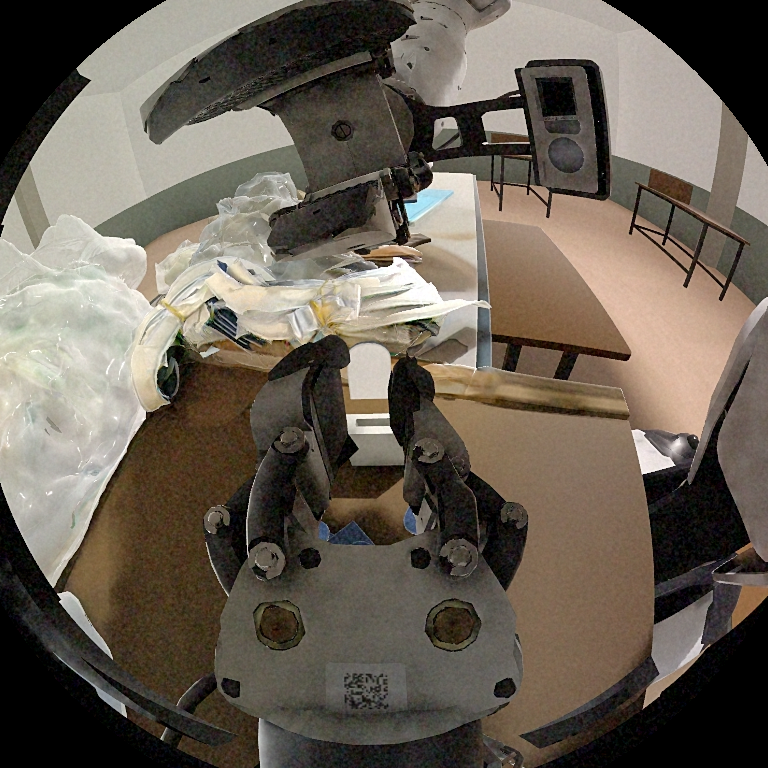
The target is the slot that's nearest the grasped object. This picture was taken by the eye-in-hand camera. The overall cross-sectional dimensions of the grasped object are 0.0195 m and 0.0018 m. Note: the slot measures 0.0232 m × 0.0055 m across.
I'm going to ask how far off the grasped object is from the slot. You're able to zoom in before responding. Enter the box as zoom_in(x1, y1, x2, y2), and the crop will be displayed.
zoom_in(310, 300, 500, 490)
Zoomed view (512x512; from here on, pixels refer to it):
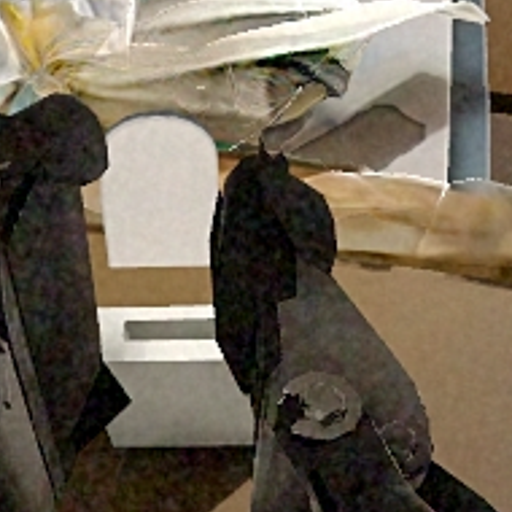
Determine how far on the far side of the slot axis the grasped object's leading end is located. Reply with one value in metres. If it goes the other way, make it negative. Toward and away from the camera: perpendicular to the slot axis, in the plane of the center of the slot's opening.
-0.0058
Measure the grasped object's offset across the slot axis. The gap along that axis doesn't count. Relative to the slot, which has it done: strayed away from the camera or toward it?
toward
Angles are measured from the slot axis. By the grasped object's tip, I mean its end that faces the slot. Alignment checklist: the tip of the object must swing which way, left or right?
right
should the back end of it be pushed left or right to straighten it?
left
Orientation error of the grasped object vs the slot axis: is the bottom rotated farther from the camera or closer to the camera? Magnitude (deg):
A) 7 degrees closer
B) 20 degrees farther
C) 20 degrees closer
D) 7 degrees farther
D
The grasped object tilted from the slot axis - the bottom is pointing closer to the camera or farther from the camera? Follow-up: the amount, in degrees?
farther, 7 degrees
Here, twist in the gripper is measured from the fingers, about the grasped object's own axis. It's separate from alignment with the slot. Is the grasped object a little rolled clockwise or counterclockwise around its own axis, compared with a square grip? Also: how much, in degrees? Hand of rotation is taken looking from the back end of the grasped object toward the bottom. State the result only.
0 degrees
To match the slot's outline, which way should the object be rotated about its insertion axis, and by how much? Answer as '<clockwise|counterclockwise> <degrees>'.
clockwise 4
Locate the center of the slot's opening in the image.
(177, 329)
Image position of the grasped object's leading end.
(163, 263)
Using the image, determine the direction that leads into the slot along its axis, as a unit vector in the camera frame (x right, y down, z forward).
[0.09, 0.69, 0.72]
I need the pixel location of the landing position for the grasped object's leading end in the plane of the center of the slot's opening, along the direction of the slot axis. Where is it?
(180, 352)
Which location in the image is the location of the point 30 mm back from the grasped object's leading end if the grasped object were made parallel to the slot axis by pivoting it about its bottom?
(139, 134)
